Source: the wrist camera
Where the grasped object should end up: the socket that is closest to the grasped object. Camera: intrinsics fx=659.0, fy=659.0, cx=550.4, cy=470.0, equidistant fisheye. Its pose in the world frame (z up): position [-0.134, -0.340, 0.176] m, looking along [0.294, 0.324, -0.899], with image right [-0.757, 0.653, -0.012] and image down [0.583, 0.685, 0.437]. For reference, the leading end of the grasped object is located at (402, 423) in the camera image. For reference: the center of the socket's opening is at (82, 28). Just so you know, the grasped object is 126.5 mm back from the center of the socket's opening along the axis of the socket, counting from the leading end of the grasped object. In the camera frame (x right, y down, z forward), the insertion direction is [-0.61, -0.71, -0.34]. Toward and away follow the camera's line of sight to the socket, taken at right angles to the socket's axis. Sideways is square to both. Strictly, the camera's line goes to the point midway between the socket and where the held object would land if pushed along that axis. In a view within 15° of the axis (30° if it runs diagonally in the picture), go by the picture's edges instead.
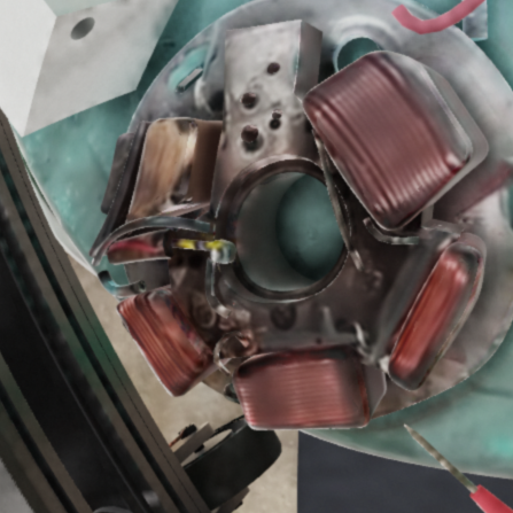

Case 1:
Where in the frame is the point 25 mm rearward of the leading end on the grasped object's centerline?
(478, 493)
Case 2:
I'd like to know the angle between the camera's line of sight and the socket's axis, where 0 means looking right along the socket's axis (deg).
54 degrees
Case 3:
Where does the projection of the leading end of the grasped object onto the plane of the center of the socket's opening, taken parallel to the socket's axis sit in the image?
(83, 47)
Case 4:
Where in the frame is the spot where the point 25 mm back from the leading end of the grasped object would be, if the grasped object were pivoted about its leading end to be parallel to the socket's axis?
(472, 499)
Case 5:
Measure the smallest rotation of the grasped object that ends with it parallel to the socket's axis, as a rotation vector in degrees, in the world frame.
[2, 0, -4]
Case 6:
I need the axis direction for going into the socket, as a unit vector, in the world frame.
[-0.05, -1.00, 0.00]
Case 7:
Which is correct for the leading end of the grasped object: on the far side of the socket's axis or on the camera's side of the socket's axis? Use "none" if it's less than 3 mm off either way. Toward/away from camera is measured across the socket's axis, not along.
far side
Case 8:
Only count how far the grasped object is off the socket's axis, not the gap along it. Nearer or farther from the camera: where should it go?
nearer
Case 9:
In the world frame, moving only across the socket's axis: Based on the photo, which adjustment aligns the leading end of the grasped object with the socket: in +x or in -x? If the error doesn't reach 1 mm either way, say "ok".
-x
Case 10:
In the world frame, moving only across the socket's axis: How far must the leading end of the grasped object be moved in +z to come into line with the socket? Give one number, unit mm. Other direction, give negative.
5.2
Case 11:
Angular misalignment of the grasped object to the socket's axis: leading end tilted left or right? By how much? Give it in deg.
left, 5 degrees
